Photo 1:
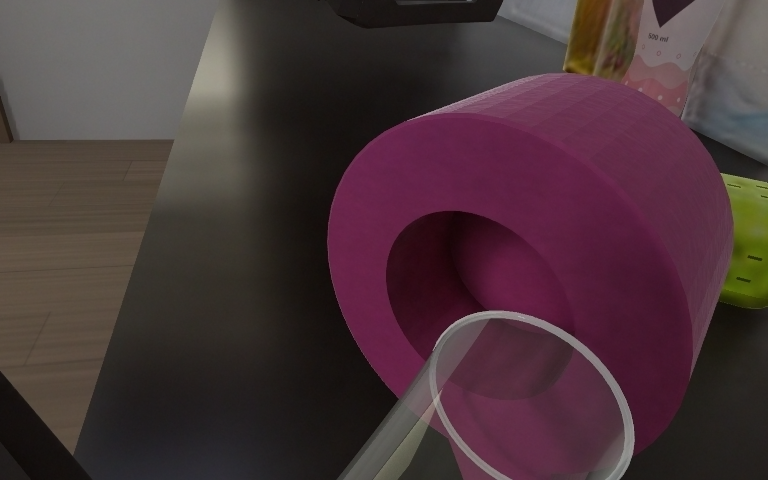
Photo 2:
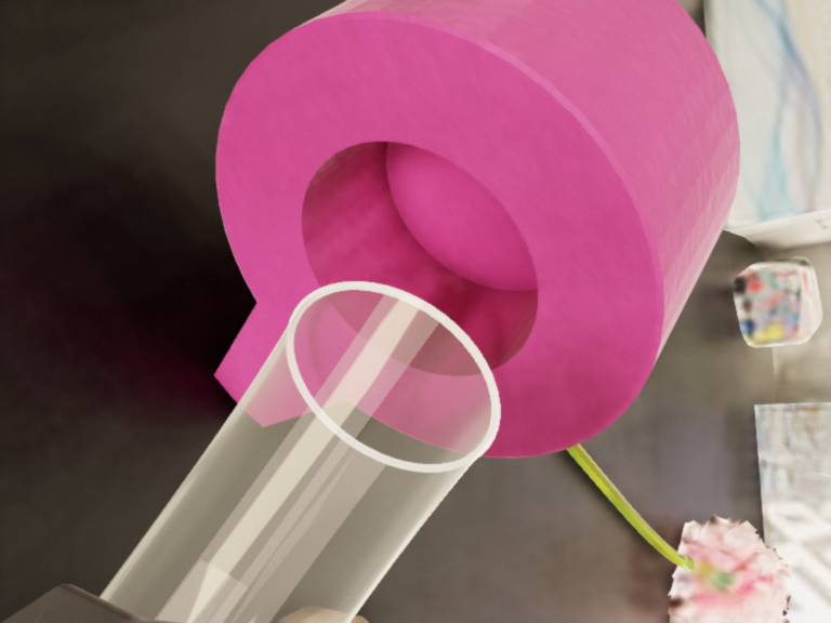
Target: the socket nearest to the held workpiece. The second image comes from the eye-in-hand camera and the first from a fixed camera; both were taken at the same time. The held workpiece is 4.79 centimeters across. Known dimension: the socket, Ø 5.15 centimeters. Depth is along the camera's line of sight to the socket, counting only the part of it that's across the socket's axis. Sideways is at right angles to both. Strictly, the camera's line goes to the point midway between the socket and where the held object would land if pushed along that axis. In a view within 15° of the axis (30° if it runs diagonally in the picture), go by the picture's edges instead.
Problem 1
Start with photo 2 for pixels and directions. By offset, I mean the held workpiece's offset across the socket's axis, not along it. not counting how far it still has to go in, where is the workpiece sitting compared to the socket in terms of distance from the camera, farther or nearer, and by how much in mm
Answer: farther, 21 mm
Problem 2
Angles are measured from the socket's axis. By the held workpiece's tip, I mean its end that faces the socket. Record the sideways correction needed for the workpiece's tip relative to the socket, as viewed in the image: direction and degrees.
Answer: Right, 3°
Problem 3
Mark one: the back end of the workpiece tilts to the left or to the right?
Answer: right
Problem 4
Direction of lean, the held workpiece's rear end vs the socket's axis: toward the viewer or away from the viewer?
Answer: toward
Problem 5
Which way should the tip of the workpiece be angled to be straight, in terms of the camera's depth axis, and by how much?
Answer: Toward the camera, 3°
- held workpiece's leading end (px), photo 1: (521, 405)
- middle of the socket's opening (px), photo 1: (469, 309)
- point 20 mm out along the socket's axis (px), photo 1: (424, 352)
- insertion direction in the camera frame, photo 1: [0.61, -0.38, 0.70]
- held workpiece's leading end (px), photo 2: (390, 380)
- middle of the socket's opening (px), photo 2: (412, 267)
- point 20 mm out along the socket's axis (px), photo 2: (356, 325)
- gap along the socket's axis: 8 mm
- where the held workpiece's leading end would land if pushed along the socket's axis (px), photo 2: (408, 358)
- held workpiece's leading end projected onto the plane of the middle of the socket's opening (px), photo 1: (534, 386)
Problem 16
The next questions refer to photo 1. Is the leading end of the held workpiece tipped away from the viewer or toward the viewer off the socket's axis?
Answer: away
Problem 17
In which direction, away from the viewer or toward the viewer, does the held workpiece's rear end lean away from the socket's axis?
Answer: toward
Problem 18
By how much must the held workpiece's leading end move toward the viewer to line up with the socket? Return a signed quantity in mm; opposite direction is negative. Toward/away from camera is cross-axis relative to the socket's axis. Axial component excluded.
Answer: 5
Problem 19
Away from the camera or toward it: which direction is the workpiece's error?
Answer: Away from the camera.
